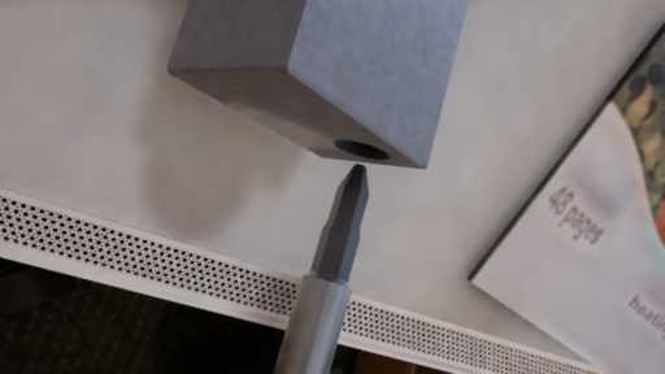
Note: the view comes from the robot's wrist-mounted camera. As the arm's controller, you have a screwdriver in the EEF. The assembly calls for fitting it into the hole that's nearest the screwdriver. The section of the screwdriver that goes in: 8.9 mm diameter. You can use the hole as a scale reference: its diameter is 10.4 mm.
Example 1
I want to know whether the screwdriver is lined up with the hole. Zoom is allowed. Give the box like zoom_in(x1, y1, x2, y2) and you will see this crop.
zoom_in(250, 100, 470, 320)
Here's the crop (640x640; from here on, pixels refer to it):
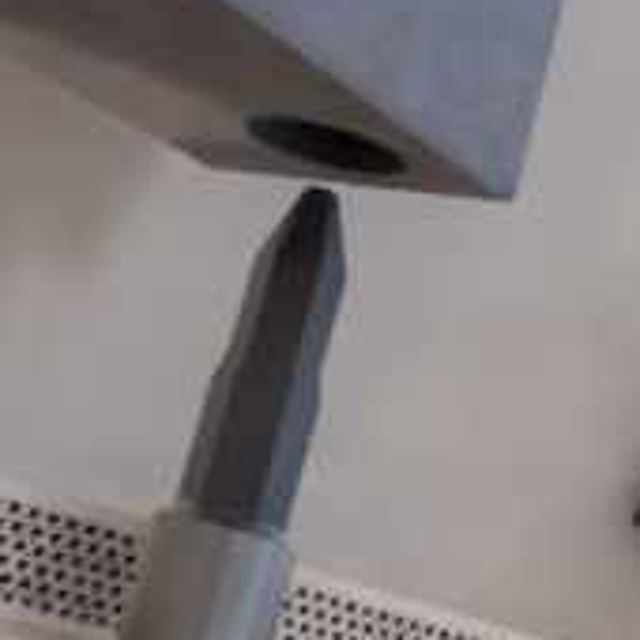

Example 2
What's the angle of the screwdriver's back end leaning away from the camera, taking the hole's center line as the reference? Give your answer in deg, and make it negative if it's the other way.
-5

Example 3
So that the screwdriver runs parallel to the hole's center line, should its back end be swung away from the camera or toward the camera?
away

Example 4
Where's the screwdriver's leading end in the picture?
(322, 191)

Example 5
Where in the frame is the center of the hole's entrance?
(325, 146)

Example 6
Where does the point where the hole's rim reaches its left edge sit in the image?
(243, 124)

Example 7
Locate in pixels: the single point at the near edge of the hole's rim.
(330, 126)

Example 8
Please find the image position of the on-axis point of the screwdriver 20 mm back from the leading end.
(233, 504)

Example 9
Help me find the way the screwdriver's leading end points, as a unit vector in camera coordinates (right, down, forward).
[0.28, -0.93, 0.23]

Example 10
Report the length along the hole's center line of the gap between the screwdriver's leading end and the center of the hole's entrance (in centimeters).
0.24 cm

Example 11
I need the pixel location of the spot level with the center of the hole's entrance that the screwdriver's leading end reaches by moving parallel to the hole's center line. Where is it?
(332, 155)

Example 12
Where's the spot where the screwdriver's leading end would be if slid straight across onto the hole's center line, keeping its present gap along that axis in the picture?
(315, 183)

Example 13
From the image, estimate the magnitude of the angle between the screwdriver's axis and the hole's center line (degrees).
5°
